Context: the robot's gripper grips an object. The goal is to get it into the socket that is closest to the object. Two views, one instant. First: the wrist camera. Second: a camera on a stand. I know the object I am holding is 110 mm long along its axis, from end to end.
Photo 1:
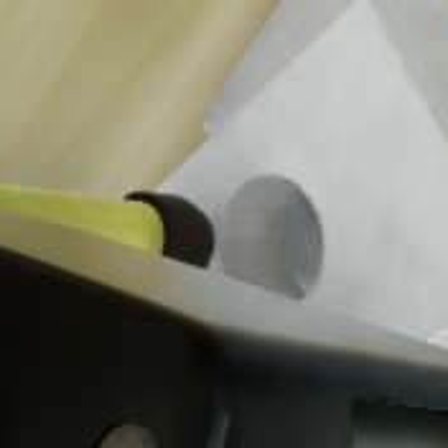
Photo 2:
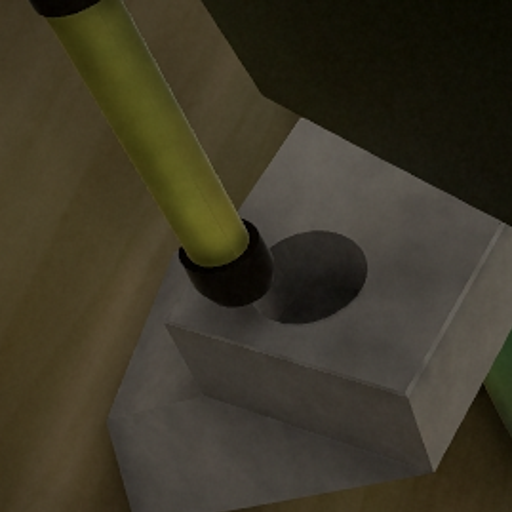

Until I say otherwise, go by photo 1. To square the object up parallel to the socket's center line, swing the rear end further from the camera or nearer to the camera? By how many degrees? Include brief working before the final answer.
If it were straight, the object would be seen about 44° from end-on
It's seen about 42° from end-on
Its rear end leans 44 - 42 = 2° nearer to the camera, so its leading end points further from the camera
=> 2° further
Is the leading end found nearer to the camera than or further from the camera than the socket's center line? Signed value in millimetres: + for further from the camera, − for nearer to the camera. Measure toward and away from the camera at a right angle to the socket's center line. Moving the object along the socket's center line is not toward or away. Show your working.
Photo 1: leading end at (185, 242), socket at (270, 243)
Photo 2: leading end at (239, 284), socket at (307, 276)
Let g be the gap along the axis, d the offset away from photo 1's camera, and s the offset downward in photo 1
s ≈ -0.2 mm
In photo 1 it looks 11.2 mm out along the axis: 0.65 g + 0.76 d = 11.2
In photo 2 it looks -9.6 mm across the axis (right is positive): -0.98 d + 0.21 s = -9.6
Solving: g = 5.8 mm, d = 9.8 mm
=> 9.8
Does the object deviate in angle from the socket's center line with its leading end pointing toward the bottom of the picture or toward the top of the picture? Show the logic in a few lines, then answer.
Leading end at (185, 242)
20 mm back along its center line: (77, 225)
If it were straight, that would be at (72, 244)
The difference has a component of 18.5 px toward the top of the picture
At about 8.16 px/mm, that's 18.5 / 8.16 = 2.3 mm
Its rear end leans asin(2.3 / 20) = 7° that way, so its leading end points toward the bottom of the picture
=> Down
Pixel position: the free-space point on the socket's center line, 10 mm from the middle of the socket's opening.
(218, 244)
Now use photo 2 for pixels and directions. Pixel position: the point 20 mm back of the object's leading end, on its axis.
(195, 180)
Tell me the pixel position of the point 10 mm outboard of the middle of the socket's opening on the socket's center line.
(289, 232)
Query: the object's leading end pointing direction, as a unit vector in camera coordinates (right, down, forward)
[0.32, 0.66, 0.69]
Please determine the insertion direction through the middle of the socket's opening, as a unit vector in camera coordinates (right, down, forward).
[0.30, 0.57, 0.77]
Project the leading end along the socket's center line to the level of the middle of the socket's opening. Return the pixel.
(251, 308)
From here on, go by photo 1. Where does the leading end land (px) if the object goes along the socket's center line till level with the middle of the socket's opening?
(215, 242)
